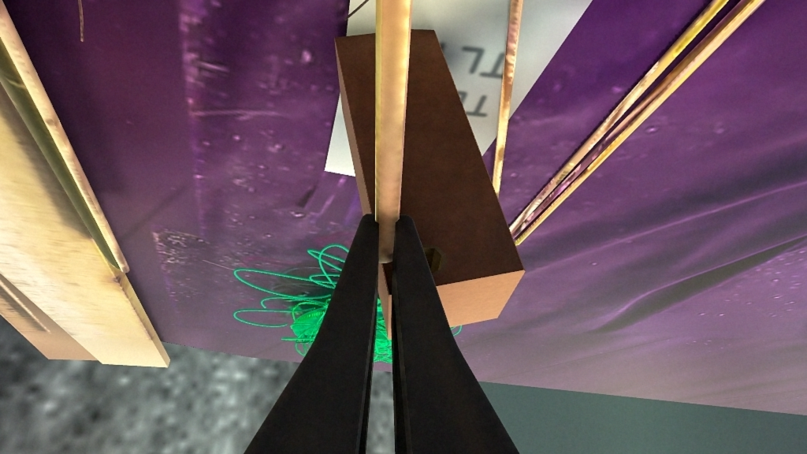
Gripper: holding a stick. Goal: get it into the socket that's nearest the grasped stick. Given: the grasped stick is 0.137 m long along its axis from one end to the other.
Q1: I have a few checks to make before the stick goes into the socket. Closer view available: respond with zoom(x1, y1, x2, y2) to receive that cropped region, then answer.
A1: zoom(250, 130, 450, 330)
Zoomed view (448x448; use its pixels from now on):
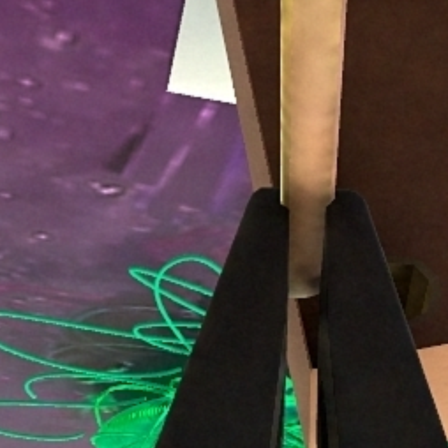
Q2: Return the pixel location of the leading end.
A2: (304,285)
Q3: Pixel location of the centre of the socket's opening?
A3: (386,294)
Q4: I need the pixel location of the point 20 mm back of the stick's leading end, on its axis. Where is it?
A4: (308,182)
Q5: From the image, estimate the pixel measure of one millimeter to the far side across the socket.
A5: 8.5
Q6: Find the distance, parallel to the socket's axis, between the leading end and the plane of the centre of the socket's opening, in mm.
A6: 3.7 mm
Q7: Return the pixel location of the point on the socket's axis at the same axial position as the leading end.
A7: (388,278)
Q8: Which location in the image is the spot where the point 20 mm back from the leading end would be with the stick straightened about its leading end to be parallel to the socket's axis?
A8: (305,180)
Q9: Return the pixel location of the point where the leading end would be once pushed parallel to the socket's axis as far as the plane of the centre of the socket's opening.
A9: (304,301)
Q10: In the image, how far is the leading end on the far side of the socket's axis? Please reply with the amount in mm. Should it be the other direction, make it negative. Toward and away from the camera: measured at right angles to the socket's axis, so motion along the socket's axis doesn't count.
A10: -1.6
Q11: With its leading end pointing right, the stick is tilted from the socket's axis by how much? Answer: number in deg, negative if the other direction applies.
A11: -1
